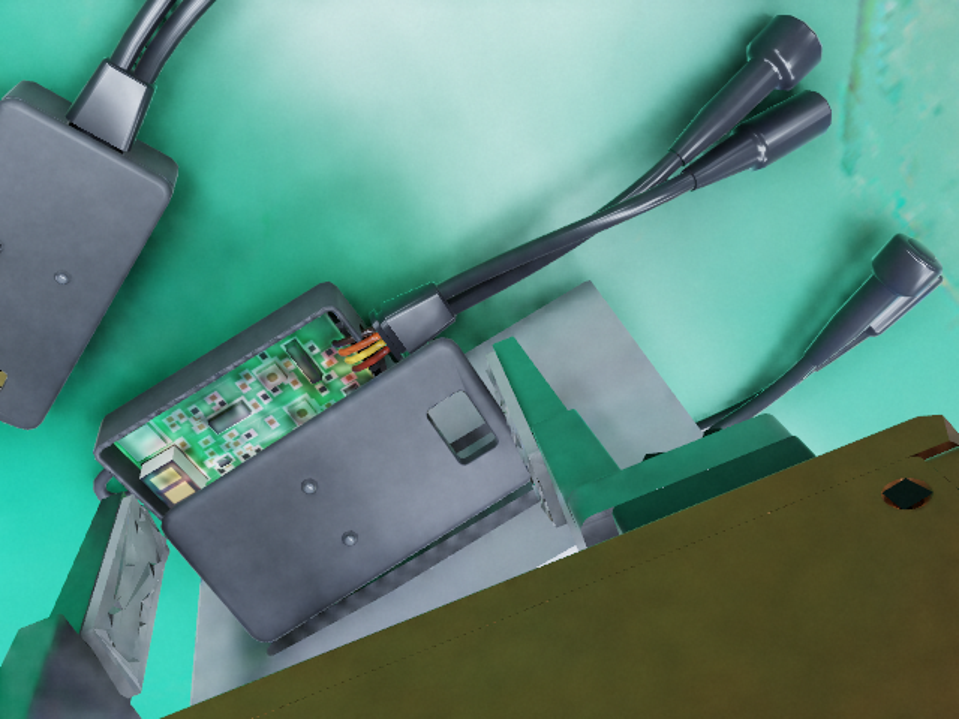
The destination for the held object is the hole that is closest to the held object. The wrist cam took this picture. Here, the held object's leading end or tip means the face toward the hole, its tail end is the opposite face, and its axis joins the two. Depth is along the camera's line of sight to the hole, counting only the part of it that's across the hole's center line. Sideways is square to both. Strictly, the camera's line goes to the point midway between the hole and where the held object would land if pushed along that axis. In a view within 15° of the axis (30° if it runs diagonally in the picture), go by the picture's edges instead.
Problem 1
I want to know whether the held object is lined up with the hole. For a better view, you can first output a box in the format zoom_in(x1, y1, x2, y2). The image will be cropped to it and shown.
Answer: zoom_in(50, 179, 590, 719)
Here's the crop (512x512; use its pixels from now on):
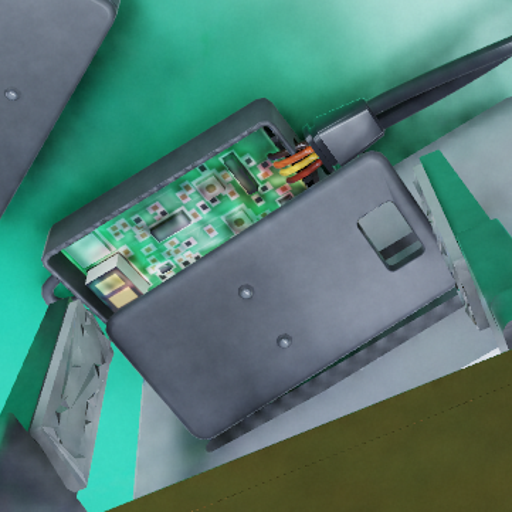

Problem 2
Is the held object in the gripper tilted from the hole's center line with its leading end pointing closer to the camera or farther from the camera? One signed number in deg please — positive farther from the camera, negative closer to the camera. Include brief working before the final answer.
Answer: If it were straight, the held object would be seen about 52° from end-on
It's seen about 65° from end-on
Its tail end leans 65 - 52 = 13° farther from the camera, so its leading end points closer to the camera
So: -13

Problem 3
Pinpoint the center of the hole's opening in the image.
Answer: [340, 371]

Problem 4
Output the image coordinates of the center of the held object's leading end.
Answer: [332, 363]

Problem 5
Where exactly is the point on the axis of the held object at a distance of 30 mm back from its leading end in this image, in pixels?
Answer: [250, 255]

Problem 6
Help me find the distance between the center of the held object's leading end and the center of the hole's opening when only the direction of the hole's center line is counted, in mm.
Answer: 2.7 mm

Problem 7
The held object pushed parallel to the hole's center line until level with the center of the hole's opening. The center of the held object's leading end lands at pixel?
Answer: [339, 370]

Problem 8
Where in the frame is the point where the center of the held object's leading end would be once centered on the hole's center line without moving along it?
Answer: [334, 364]

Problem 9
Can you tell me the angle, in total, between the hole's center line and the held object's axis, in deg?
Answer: 14°
